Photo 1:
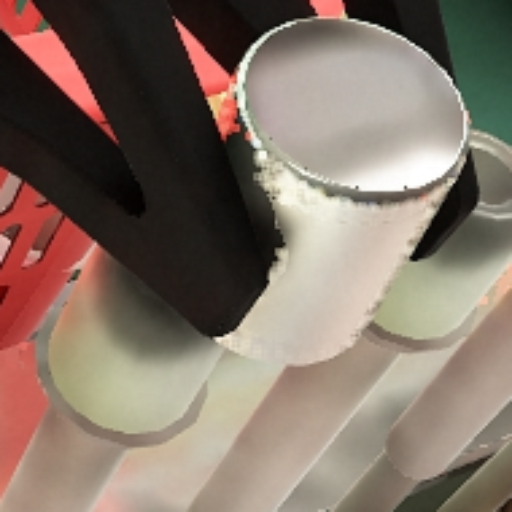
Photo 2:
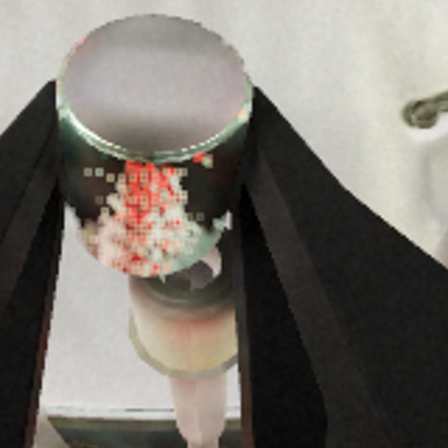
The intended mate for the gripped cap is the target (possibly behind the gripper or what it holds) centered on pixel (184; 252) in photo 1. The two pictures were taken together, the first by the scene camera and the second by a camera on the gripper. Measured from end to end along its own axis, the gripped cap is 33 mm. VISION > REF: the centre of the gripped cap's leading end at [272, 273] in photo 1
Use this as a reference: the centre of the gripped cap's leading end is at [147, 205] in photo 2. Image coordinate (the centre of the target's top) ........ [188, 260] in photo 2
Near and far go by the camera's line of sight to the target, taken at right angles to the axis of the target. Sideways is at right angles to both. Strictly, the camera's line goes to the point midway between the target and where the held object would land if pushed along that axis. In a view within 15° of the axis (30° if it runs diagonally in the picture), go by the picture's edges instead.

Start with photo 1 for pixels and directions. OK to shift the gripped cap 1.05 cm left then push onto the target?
No. Tilt the gripped cap's upper end 4° right and 5° to the far side, pivoting on its leading end. Then make that move, and guide it straight on.
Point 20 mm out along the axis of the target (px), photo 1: [239, 146]
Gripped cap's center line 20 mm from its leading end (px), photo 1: [321, 172]
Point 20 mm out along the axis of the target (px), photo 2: [183, 197]
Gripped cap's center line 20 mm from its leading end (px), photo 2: [151, 134]
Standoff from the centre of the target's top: 0.40 cm
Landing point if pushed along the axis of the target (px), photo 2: [149, 217]
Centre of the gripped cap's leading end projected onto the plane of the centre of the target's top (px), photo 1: [260, 292]

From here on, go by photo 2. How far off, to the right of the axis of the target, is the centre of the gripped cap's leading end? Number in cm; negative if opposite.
-0.53

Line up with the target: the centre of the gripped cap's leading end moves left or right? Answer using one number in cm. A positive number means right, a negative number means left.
0.53

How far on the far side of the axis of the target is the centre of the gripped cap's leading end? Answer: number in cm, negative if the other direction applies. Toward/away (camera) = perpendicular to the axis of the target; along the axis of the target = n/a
0.90
